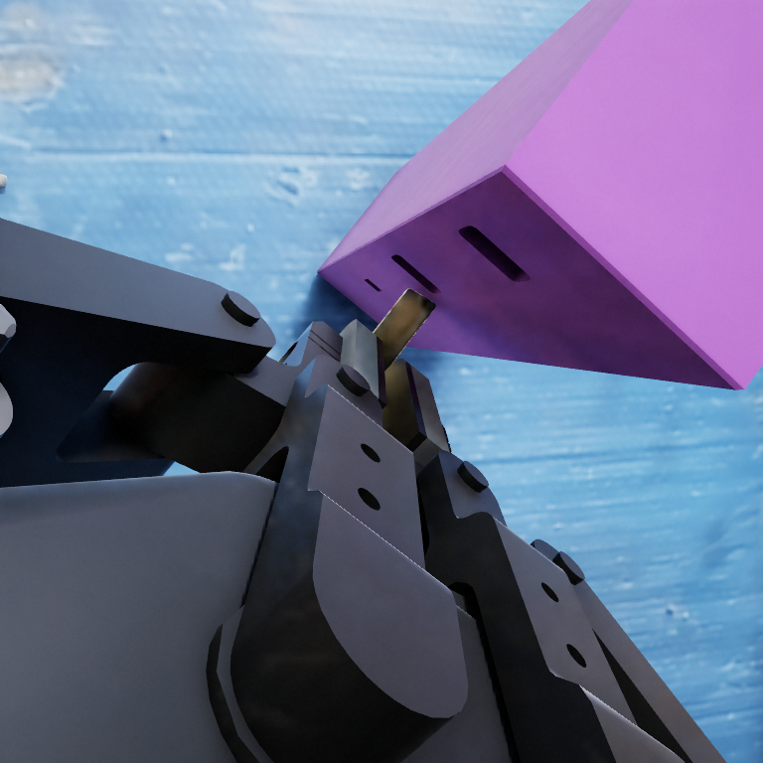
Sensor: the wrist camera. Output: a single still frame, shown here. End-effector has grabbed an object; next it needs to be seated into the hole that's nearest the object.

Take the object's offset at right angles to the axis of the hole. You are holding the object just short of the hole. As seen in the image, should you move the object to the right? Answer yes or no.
No
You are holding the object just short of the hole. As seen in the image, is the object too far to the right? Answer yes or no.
Yes
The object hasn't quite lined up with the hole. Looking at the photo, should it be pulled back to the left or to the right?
It should be pulled back to the left.
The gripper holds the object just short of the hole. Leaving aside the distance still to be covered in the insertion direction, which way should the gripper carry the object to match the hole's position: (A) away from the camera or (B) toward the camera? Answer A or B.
B
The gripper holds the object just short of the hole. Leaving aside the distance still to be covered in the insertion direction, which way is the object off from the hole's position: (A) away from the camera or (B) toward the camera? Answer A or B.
A
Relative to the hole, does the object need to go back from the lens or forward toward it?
Forward toward the lens, 8.3 mm.
